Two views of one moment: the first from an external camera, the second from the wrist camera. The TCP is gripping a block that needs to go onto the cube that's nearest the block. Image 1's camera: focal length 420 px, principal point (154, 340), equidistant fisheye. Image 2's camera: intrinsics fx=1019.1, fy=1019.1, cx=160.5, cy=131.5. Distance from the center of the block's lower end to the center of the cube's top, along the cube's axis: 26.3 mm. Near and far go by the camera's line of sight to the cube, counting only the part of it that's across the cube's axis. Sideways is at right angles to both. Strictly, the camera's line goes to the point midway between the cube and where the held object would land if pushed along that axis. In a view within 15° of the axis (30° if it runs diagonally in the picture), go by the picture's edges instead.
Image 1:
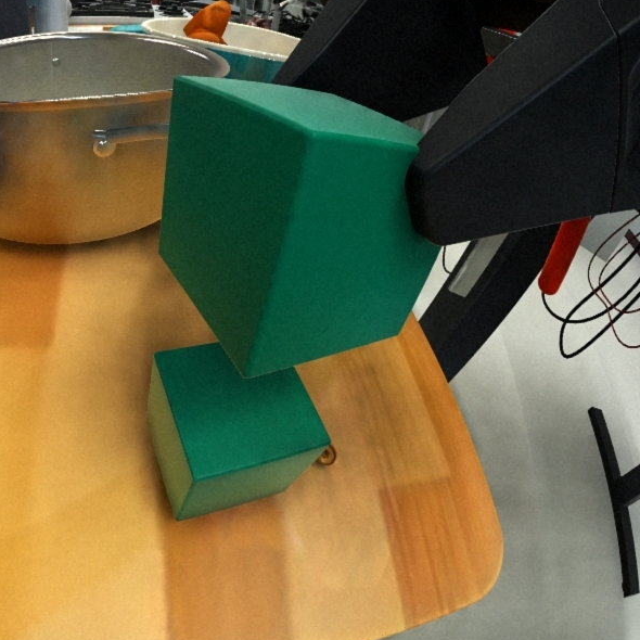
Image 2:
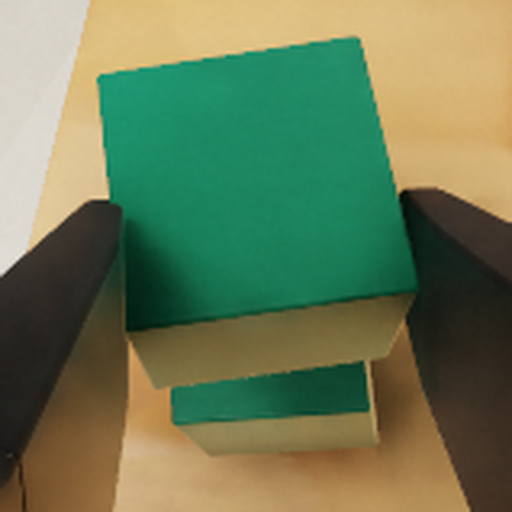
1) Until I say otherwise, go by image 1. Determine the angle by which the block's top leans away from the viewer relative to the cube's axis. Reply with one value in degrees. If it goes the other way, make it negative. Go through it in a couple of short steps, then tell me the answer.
If it were straight, the block would be seen about 50° from end-on
It's seen about 57° from end-on
Its top leans 57 - 50 = 7° away from the viewer, so its leading end points toward the viewer
So: 7
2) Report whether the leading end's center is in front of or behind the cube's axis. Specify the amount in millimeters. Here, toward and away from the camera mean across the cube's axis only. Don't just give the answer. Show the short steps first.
Image 1: leading end at (277, 292), cube at (242, 396)
Image 2: leading end at (251, 262), cube at (262, 319)
Let g be the gap along the axis, d the offset away from image 1's camera, and s the offset to the right in image 1
s ≈ -1.3 mm
In image 1 it looks 16.8 mm out along the axis: 0.58 g + 0.82 d + 0.01 s = 16.8
In image 2 it looks 7.1 mm out along the axis: 0.31 g - 0.85 d - 0.43 s = 7.1
Solving: g = 26.3 mm, d = 1.9 mm
So: 1.9 mm behind
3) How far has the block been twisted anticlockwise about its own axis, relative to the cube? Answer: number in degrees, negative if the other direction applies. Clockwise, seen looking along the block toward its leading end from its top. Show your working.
Across its leading end, its midline runs from (193, 307) to (343, 282)
Matched to the cube, that would run from (189, 301) to (348, 286)
So it's rolled about 6° anticlockwise
So: 6
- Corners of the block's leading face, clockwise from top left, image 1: (156, 254), (296, 239), (399, 337), (243, 382)
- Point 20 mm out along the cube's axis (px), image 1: (271, 330)
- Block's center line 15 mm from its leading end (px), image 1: (302, 205)
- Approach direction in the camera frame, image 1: [-0.07, 0.63, 0.77]
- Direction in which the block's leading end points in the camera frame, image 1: [-0.07, 0.73, 0.68]
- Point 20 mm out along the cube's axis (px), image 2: (241, 277)
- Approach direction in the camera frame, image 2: [0.23, 0.44, 0.87]
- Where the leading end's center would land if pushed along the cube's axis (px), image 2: (277, 320)
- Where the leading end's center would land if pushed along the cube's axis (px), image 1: (239, 386)
